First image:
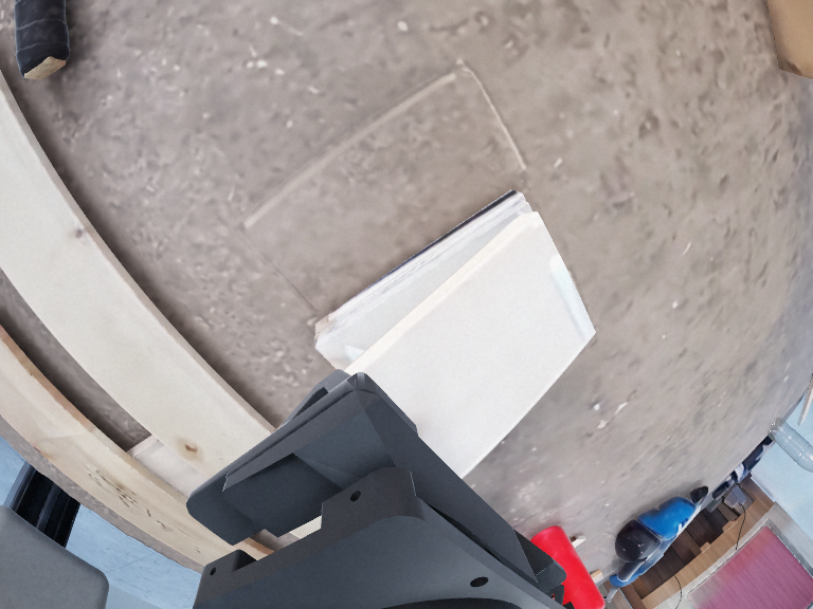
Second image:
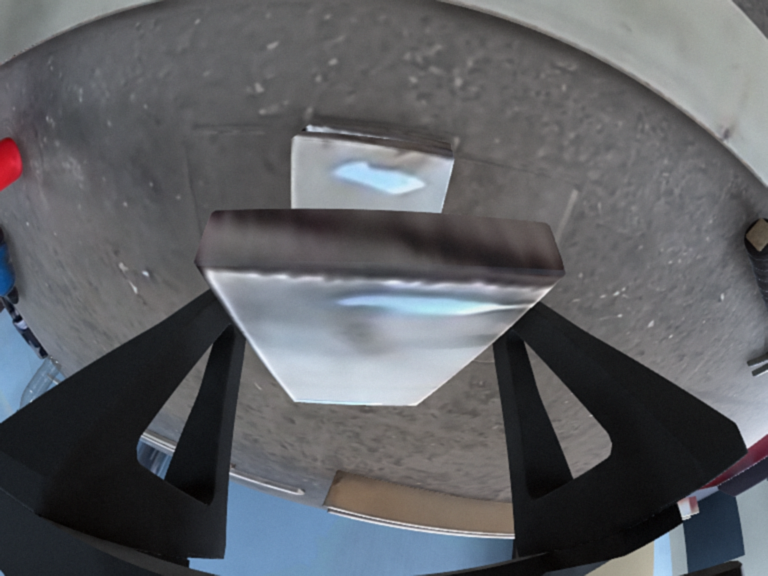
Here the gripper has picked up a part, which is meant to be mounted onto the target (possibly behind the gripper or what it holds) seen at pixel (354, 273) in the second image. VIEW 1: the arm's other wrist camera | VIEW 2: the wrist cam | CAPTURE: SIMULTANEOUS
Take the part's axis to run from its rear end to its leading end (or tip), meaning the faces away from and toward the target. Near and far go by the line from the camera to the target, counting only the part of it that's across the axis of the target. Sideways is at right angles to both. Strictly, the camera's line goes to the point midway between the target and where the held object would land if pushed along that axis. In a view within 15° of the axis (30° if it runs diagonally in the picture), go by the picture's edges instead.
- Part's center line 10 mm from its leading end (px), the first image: x=463, y=381
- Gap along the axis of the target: 59.1 mm
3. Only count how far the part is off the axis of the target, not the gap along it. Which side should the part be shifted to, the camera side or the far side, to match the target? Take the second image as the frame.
The far side, 18.8 mm.
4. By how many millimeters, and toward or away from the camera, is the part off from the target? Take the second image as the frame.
18.8 mm toward the camera.
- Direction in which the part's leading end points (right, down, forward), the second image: [-0.01, -0.87, 0.49]
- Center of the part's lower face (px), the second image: x=363, y=339
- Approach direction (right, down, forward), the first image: [-0.24, -0.42, 0.87]
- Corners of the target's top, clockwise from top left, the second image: x=287, y=133, x=455, y=159, x=399, y=364, x=297, y=341
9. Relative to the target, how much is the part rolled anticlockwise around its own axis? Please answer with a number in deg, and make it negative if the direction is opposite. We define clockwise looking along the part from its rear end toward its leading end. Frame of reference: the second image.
-1
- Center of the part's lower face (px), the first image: x=452, y=375
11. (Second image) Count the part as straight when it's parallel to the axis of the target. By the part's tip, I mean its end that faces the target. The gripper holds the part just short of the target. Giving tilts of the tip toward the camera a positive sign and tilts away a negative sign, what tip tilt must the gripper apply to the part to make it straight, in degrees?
-17°
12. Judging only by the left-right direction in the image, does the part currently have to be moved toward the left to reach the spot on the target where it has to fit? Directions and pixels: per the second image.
Yes
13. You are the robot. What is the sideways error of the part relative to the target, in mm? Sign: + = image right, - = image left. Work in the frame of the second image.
+12.9 mm
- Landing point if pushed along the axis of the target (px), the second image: x=384, y=255
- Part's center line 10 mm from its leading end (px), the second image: x=362, y=362
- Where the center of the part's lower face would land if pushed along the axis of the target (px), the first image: x=419, y=318
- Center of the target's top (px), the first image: x=454, y=320
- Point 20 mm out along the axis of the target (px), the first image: x=466, y=336
